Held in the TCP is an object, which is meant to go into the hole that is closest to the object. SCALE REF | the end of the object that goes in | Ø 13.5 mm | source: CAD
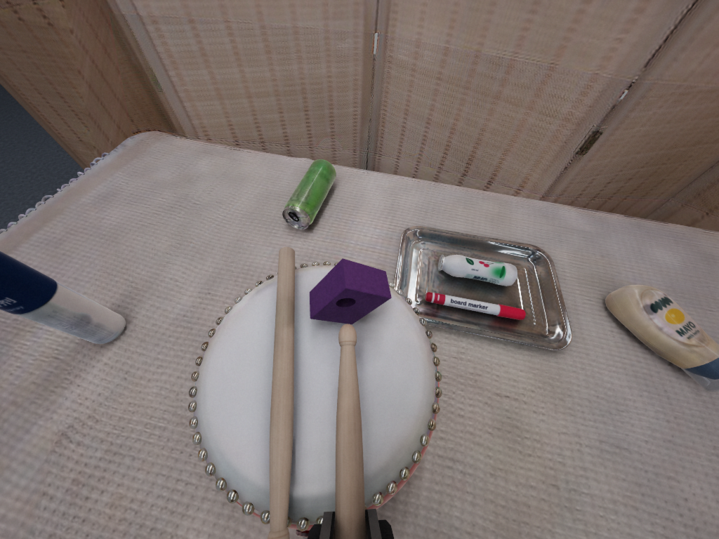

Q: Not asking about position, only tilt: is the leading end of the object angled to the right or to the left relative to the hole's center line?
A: Right
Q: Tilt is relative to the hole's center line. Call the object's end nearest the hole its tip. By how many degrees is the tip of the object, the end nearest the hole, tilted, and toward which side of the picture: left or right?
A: 5° to the right
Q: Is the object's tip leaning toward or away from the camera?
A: It's leaning toward the camera.
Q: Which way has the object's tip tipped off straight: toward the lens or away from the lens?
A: Toward the lens, by 6°.
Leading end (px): (347, 324)
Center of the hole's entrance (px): (345, 302)
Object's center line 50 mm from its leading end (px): (348, 397)
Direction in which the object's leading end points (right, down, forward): [-0.04, -0.89, 0.45]
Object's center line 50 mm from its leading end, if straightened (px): (355, 396)
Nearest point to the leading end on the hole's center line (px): (348, 322)
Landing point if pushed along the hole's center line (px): (345, 304)
